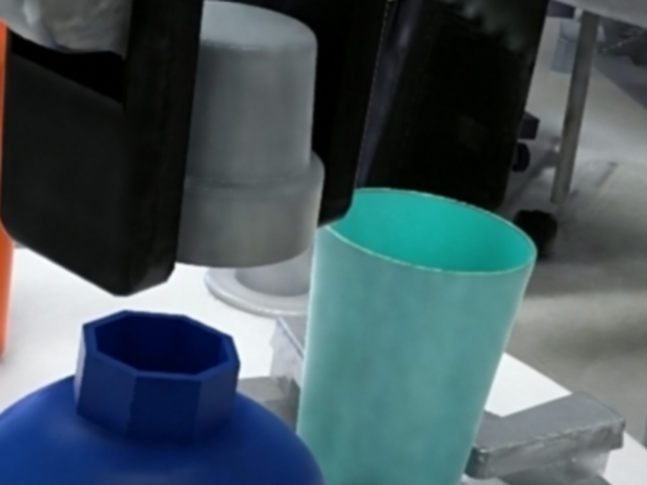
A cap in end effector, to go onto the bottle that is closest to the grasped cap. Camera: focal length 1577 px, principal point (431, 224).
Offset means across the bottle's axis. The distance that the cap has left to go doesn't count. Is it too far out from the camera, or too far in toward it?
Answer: Too far in toward the camera, 8.7 mm.
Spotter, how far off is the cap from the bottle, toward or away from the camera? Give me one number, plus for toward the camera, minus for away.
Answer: +8.7 mm
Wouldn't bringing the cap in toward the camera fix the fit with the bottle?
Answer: No
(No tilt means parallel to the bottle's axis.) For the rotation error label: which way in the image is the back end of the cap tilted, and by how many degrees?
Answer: Left, 2°
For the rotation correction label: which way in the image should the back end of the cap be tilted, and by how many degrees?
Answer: Right, 2°
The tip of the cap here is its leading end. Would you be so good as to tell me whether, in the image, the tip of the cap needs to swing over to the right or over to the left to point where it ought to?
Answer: It needs to swing 2° over to the left.
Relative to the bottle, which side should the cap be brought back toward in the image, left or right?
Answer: Left
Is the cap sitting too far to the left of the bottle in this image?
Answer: No
